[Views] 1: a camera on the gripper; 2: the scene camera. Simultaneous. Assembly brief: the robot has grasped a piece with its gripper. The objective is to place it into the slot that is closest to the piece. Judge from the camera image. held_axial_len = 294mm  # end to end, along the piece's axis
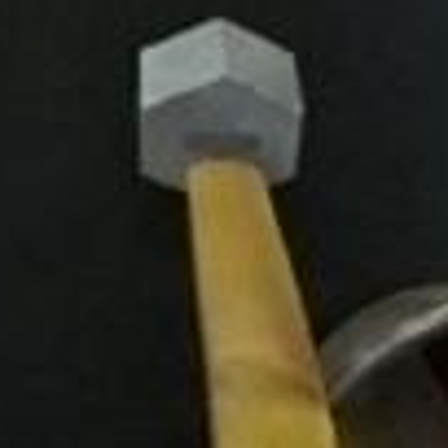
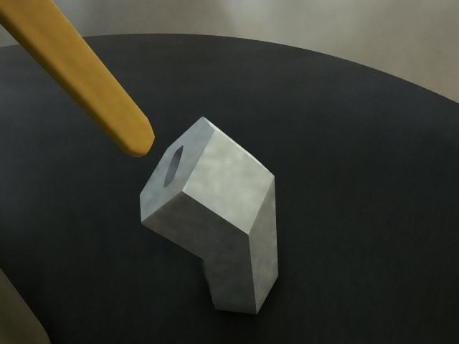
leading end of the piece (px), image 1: (222, 168)
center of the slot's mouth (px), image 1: (220, 142)
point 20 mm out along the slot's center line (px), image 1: (224, 185)
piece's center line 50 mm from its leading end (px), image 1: (235, 245)
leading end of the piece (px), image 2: (146, 146)
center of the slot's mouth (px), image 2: (173, 165)
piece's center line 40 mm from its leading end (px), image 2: (62, 54)
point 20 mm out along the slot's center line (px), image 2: (129, 135)
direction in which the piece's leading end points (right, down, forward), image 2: [0.51, 0.66, 0.54]
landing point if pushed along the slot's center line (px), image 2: (174, 165)
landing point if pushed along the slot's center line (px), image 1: (219, 142)
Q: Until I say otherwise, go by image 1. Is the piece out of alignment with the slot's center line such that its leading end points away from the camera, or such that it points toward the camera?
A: away
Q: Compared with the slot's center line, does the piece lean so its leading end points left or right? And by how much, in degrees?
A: left, 2 deg
